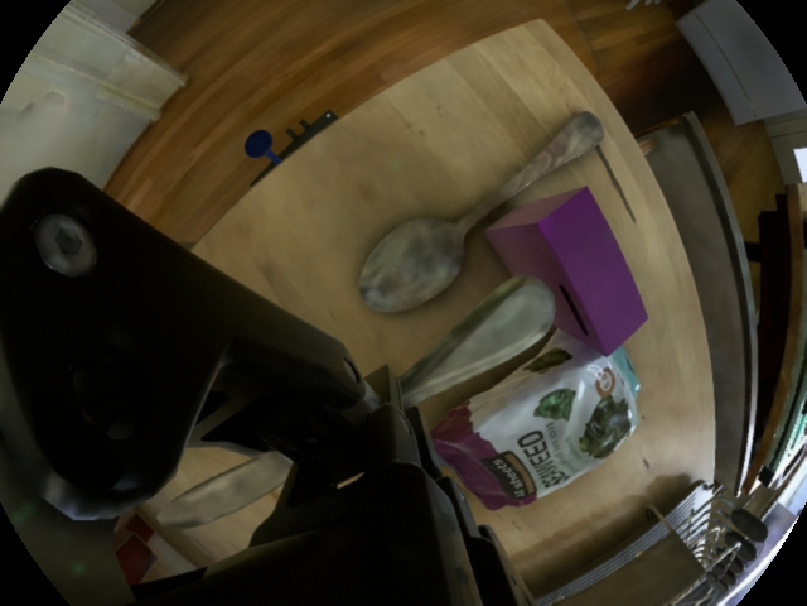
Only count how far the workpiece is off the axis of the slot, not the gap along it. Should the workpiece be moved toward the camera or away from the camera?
away from the camera

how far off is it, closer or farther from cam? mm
closer, 11.0 mm

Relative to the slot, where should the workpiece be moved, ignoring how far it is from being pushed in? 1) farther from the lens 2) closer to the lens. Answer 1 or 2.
1

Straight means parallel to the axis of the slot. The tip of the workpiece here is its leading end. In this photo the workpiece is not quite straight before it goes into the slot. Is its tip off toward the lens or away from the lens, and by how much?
Away from the lens, 5°

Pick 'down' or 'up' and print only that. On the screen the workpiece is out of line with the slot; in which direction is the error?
up

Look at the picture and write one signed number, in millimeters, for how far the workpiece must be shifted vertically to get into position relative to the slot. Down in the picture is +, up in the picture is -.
+11.9 mm

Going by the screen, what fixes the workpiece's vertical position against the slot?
Bring it lower
